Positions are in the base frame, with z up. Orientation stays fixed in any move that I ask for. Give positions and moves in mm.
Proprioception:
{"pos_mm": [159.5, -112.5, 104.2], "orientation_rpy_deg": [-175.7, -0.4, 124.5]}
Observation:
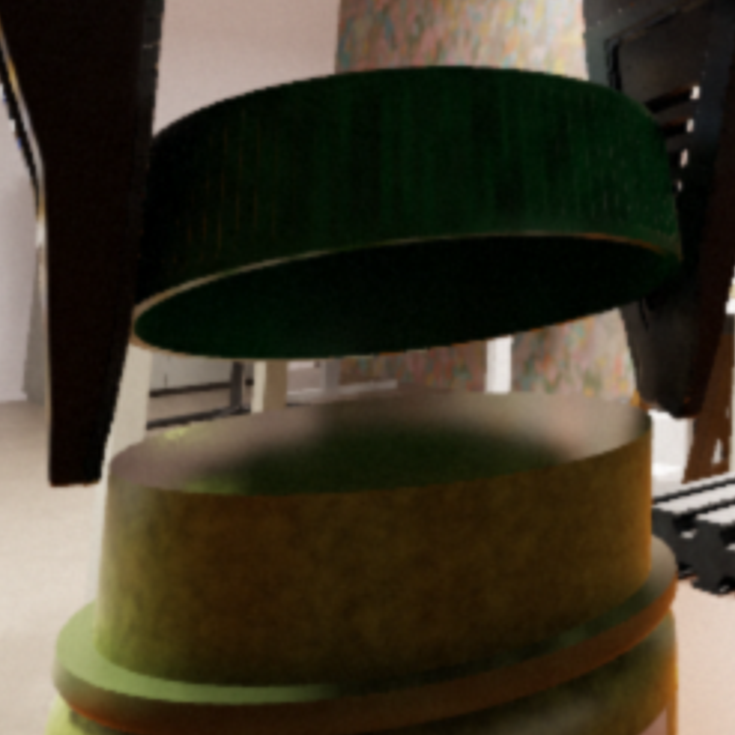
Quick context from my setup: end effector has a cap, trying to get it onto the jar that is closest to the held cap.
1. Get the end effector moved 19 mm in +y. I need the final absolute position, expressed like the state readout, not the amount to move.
[159.5, -93.5, 104.2]

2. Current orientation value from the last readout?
[-175.7, -0.4, 124.5]
